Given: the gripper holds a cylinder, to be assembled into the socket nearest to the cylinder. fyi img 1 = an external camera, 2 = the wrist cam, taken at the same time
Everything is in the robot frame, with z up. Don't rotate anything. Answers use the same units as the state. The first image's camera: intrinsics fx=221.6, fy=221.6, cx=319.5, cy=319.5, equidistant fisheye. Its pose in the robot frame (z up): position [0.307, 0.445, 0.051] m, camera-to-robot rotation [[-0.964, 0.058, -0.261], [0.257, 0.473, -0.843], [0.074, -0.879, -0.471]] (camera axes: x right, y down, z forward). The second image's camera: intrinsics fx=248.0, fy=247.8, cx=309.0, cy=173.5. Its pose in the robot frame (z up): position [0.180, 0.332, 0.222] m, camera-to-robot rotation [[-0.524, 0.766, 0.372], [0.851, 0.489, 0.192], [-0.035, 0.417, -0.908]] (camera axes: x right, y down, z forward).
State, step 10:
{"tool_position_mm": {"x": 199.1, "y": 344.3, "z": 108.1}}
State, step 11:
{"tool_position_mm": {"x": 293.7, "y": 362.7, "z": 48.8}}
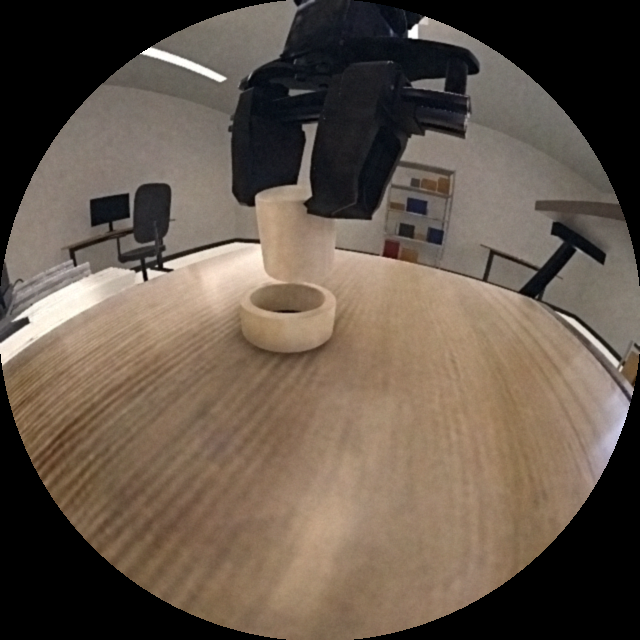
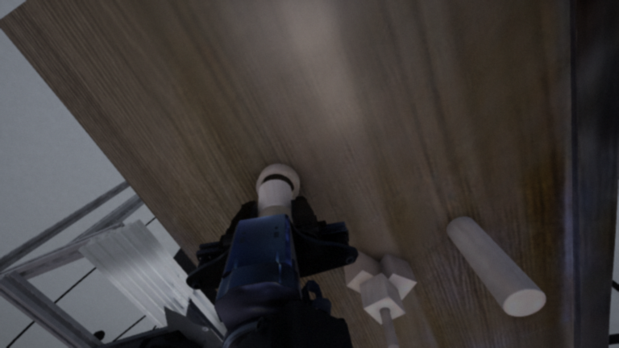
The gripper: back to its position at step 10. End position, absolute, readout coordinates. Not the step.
{"x": 199.1, "y": 344.3, "z": 108.1}
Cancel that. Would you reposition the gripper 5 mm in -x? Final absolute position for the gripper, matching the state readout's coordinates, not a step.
{"x": 288.7, "y": 362.7, "z": 48.8}
